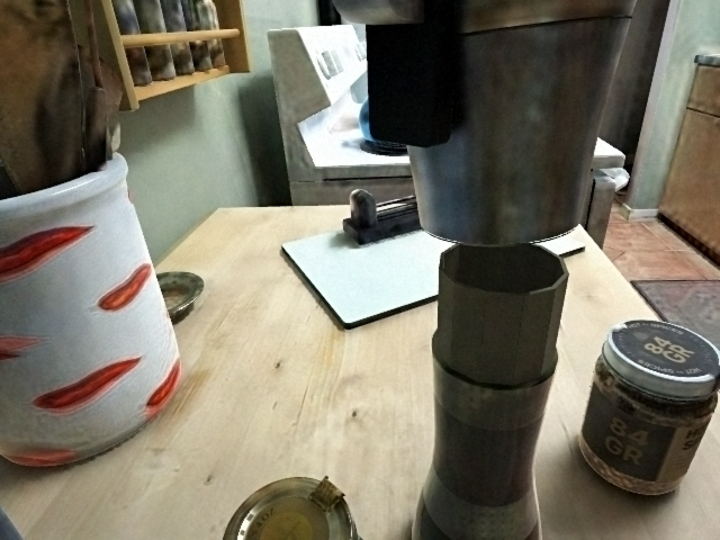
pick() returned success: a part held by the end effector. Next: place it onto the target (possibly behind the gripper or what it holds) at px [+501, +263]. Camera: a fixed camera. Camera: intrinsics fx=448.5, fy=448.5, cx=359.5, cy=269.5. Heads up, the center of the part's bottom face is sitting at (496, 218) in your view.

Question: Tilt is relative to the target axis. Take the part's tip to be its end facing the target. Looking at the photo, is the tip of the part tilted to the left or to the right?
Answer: To the right.
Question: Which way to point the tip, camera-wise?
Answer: Away from the camera.
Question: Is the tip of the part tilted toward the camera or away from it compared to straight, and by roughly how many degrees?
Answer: Toward the camera, 4°
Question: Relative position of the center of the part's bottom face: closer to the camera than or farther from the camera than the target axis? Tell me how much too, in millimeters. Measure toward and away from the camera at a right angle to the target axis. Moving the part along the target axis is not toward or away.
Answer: 5.0 mm closer
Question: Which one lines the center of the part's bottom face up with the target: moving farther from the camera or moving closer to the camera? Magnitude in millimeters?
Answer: 5.0 mm farther
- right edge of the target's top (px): (569, 268)
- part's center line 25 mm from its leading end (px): (497, 138)
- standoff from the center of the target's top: 18.2 mm
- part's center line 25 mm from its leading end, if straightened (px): (503, 138)
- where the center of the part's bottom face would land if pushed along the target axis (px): (492, 269)
